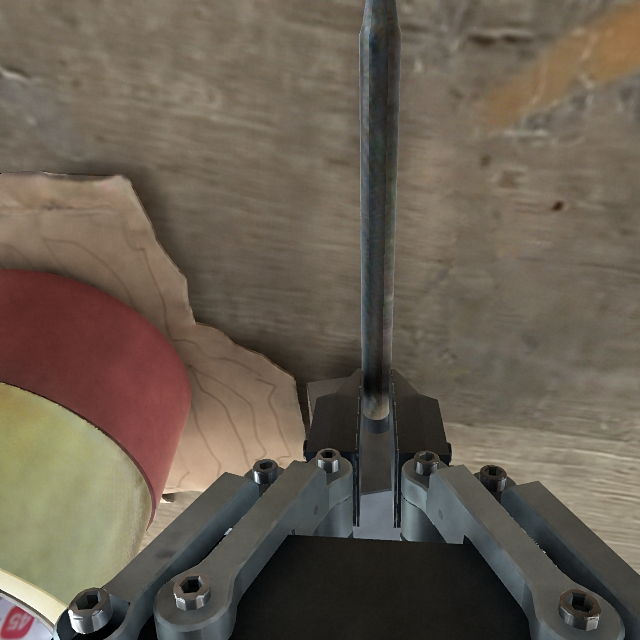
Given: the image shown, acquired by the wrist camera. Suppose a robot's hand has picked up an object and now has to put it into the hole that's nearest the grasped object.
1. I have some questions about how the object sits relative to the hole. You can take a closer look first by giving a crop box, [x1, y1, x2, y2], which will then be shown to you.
[290, 330, 420, 460]
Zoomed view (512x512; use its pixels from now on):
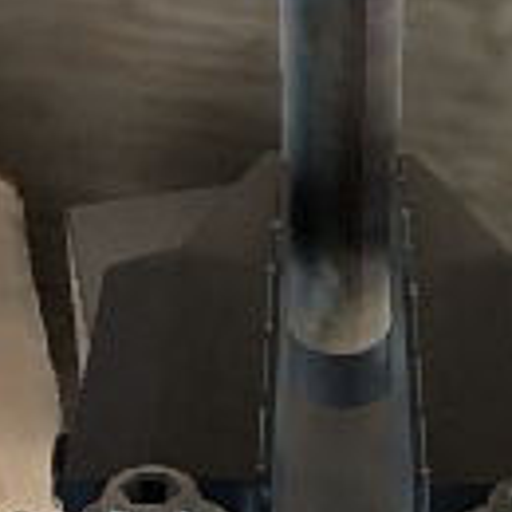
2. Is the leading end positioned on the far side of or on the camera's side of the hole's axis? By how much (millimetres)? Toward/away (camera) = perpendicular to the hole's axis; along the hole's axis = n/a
camera's side, 3.6 mm
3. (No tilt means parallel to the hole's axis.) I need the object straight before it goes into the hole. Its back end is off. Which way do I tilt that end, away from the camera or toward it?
Toward the camera.
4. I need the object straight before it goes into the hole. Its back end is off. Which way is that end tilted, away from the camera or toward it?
Away from the camera.
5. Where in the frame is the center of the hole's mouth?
[343, 364]
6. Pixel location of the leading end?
[338, 325]
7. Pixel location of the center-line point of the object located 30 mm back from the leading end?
[342, 43]
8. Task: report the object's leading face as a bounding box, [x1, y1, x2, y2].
[286, 289, 391, 363]
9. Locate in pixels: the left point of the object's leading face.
[286, 324]
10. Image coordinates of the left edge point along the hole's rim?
[286, 362]
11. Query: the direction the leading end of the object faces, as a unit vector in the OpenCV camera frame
[0.05, 0.82, 0.58]
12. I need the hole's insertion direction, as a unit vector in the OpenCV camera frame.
[0.05, 0.77, 0.64]
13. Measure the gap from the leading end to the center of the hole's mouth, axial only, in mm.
9.3 mm
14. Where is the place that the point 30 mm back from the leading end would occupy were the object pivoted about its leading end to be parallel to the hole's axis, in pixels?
[342, 63]
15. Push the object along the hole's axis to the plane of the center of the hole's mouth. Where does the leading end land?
[337, 396]
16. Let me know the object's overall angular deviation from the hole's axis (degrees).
5°
